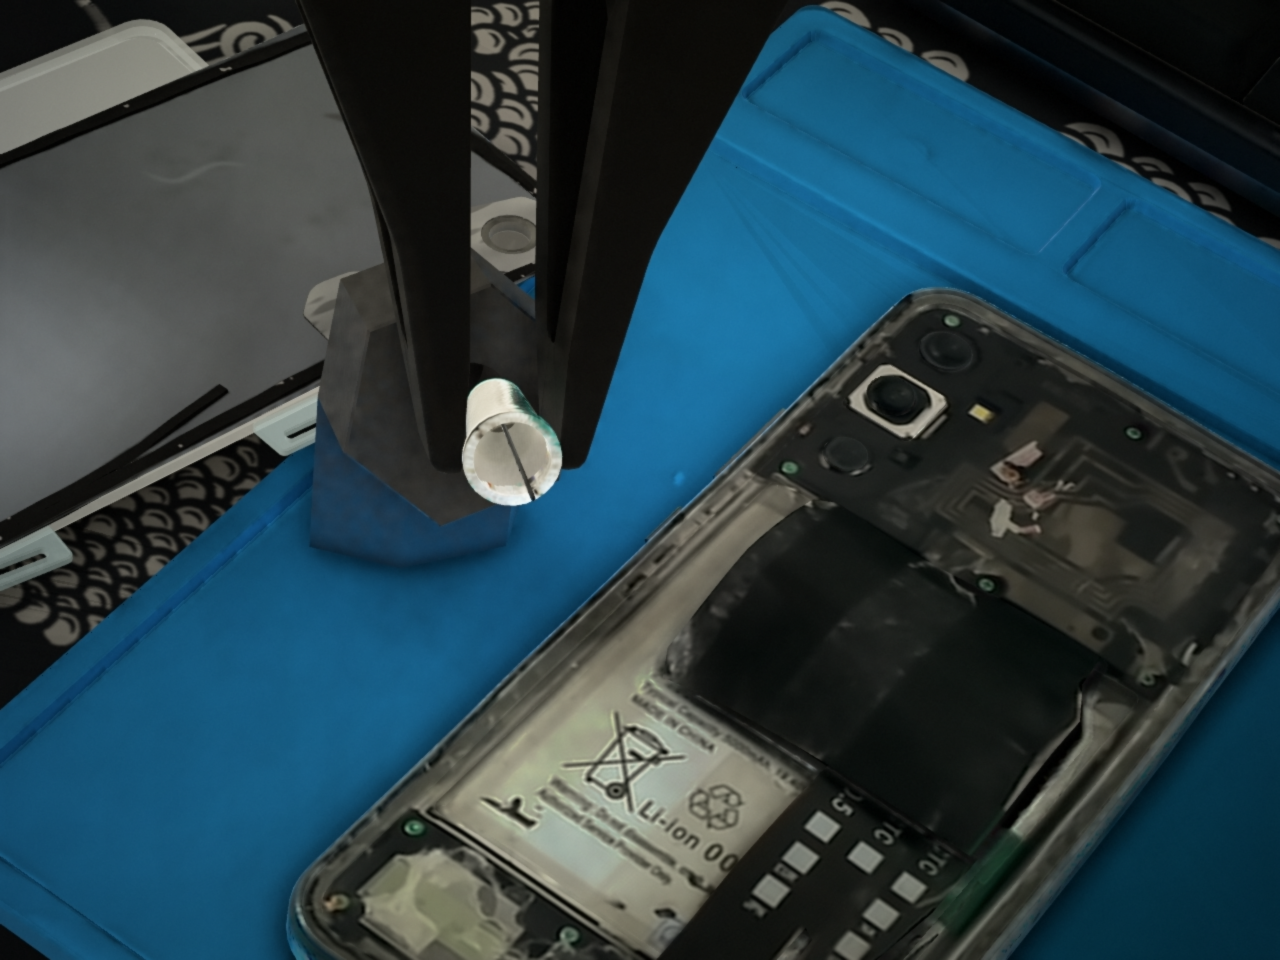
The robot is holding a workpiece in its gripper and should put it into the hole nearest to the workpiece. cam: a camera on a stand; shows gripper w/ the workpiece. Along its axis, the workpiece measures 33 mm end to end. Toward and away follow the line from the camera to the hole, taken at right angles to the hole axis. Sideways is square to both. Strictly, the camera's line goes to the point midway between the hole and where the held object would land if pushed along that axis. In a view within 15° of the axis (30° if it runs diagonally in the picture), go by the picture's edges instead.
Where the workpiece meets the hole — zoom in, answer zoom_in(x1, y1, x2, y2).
zoom_in(360, 210, 680, 530)
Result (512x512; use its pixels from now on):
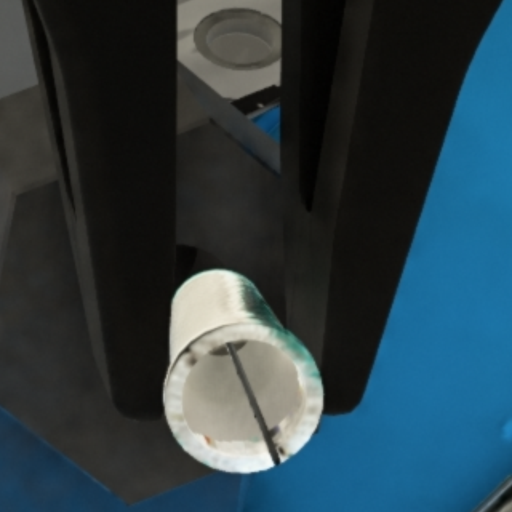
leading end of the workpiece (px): (216, 312)
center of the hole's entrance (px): (169, 316)
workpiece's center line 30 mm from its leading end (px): (258, 436)
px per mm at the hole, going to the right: 12.2
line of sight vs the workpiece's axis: 18°
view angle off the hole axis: 21°
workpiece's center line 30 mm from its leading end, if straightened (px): (297, 440)
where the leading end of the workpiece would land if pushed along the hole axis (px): (173, 245)
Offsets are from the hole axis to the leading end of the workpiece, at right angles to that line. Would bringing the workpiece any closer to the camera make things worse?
Yes
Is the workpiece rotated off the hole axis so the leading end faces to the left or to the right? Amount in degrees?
right, 4°
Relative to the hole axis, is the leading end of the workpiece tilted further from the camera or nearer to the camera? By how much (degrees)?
further, 3°
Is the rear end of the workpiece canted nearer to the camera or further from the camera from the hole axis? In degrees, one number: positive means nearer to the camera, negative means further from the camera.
3
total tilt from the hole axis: 6°
